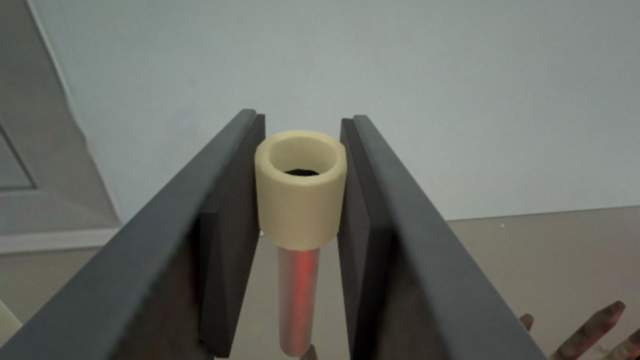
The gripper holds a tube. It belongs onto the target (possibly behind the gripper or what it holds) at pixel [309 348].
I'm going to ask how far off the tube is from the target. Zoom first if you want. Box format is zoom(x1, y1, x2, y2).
zoom(250, 260, 350, 360)
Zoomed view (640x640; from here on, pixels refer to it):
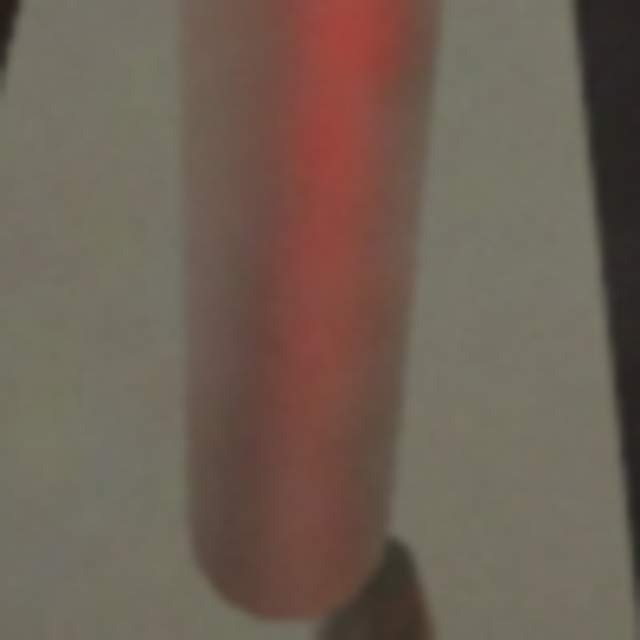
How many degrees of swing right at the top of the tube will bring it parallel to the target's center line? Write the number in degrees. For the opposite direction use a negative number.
0
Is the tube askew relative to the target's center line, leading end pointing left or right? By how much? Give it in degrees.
0°
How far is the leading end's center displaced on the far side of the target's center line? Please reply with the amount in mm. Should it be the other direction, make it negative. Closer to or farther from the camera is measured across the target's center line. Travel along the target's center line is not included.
-2.2
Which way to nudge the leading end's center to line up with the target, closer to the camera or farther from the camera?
farther
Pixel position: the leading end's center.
[289, 517]
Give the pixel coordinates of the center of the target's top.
[383, 567]
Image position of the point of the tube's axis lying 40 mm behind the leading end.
[306, 116]
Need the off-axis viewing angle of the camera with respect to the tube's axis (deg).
26°
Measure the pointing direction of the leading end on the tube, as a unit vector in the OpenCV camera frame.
[-0.07, 0.78, 0.62]
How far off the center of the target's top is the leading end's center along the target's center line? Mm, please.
9.9 mm
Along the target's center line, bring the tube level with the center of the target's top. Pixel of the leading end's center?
[286, 596]
